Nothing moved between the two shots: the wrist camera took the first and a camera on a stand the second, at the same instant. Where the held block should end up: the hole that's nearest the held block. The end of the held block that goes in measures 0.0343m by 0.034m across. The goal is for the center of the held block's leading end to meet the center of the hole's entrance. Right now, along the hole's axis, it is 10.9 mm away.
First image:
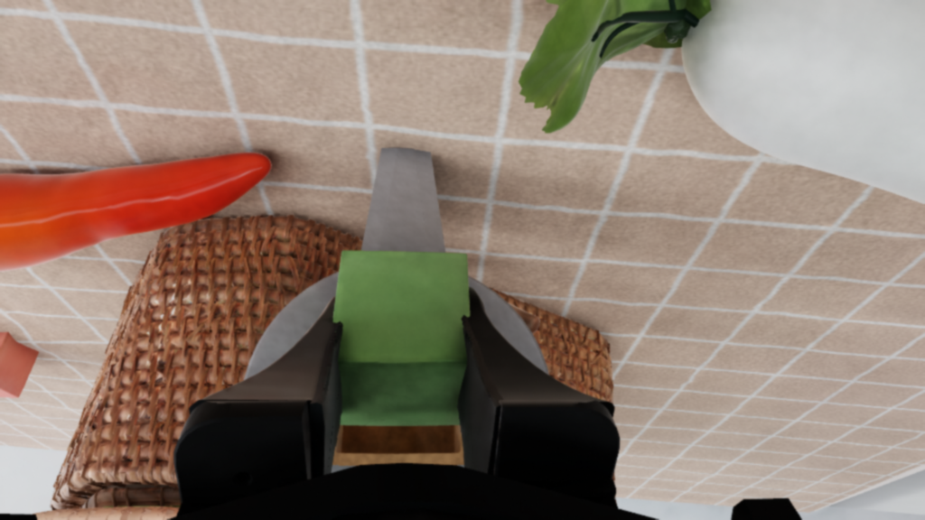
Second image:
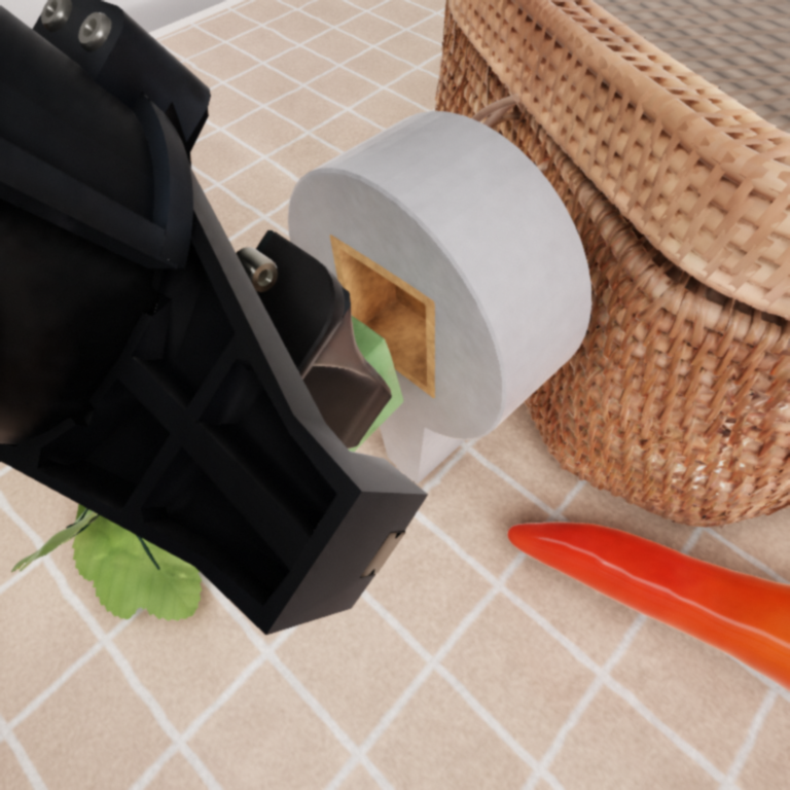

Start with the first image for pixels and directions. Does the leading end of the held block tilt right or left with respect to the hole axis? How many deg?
2° right
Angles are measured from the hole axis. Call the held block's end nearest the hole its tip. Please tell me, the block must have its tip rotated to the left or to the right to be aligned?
To the left.
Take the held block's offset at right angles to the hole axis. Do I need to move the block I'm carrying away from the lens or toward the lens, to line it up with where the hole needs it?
I need to move it toward the lens.
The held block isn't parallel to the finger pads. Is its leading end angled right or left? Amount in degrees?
0°
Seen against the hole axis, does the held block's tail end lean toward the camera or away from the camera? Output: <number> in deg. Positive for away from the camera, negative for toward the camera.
10
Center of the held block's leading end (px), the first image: (402, 372)
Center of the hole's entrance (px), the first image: (400, 392)
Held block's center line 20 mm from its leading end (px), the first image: (402, 334)
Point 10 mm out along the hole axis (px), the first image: (401, 381)
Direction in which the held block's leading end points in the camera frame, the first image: [-0.07, 0.64, 0.76]
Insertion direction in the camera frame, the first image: [-0.10, 0.51, 0.86]
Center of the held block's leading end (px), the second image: (358, 343)
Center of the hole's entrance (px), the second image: (384, 319)
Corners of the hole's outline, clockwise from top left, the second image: (337, 246), (425, 304), (427, 387), (352, 331)
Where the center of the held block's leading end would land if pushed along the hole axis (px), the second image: (384, 324)
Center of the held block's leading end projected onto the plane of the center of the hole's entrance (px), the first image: (402, 385)
